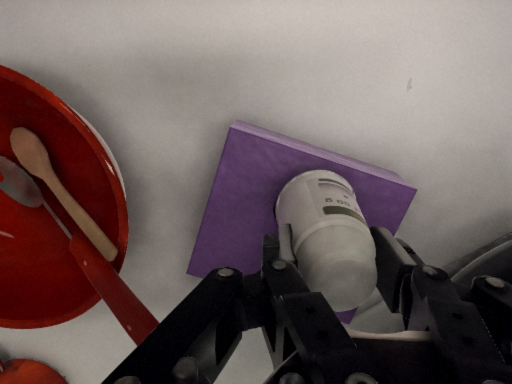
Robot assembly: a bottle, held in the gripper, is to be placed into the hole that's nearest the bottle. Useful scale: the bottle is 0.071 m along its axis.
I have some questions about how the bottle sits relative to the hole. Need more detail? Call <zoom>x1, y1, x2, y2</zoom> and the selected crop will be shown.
<zoom>240, 120, 430, 310</zoom>
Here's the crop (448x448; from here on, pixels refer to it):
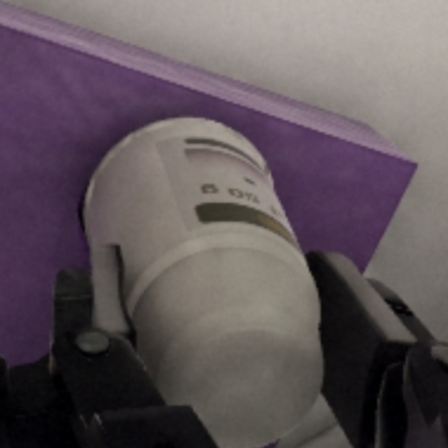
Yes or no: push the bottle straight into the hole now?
No. Tilt the bottle's rear end 4.0 degrees nearer to the camera, pivoting on its leading end. Shift the bottle 3 mm to the left and 6 mm further from the camera. Then guide it straight in.
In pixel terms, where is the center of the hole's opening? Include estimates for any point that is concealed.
(169, 228)
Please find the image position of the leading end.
(177, 208)
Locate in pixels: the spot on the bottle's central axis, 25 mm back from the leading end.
(194, 256)
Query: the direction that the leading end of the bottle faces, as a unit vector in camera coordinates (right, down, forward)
[0.02, -0.37, 0.93]
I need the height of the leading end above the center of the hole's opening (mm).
4
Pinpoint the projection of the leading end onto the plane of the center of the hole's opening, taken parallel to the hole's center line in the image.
(175, 201)
